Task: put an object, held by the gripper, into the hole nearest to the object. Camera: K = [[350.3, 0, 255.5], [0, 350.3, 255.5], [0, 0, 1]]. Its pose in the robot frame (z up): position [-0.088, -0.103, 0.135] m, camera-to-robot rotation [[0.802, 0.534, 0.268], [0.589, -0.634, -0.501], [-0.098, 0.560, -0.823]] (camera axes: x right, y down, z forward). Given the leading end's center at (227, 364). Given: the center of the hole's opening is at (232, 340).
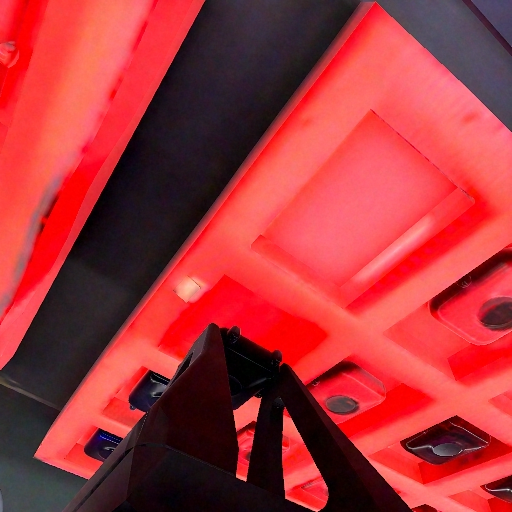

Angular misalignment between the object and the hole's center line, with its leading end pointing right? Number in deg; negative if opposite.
-0.5

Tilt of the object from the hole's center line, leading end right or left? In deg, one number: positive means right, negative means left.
-0.5

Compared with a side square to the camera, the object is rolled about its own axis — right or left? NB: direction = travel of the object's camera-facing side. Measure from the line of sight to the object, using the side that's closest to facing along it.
right

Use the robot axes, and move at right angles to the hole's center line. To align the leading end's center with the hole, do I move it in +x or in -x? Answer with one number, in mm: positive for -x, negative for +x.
2.4

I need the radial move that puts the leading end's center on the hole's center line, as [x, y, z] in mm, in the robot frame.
[-2.4, 4.6, 0.0]

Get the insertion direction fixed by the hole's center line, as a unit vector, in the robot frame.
[0.00, 0.00, -1.00]

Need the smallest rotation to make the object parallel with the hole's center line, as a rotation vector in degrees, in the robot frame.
[1, 0, 0]

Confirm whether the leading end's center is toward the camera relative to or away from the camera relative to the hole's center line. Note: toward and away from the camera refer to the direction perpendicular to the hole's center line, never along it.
away

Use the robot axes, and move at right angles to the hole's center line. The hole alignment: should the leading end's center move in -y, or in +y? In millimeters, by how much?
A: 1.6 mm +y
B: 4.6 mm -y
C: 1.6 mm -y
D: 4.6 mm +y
D
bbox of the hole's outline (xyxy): [156, 272, 316, 392]
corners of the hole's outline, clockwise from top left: (225, 272), (316, 330), (237, 392), (156, 349)
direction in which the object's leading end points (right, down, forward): [0.08, -0.54, 0.84]
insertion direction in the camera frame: [0.10, -0.56, 0.82]
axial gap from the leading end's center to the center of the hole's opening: 9.7 mm
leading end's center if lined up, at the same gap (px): (228, 357)
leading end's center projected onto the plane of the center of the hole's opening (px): (230, 347)
